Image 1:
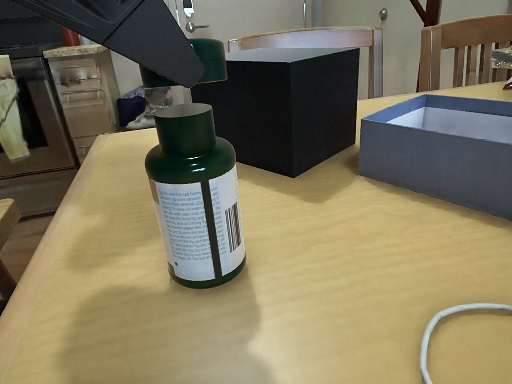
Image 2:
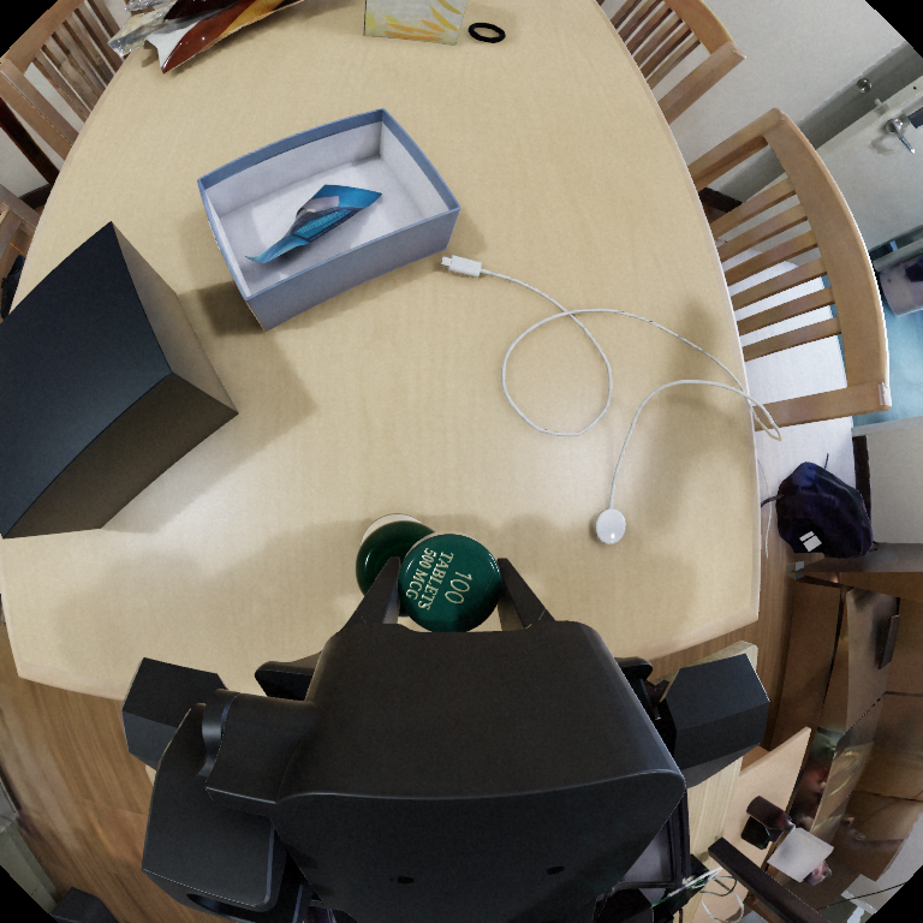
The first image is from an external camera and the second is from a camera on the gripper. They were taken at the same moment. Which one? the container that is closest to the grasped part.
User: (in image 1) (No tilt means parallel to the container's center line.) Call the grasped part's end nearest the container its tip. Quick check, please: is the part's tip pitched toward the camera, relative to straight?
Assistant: Yes
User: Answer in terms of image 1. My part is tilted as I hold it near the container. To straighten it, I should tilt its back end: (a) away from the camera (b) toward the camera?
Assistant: b
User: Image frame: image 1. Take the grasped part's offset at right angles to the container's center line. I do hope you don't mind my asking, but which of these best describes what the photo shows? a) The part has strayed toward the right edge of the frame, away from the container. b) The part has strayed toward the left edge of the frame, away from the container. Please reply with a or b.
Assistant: a
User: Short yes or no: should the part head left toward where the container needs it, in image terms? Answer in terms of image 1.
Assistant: Yes
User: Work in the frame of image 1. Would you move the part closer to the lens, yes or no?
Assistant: No
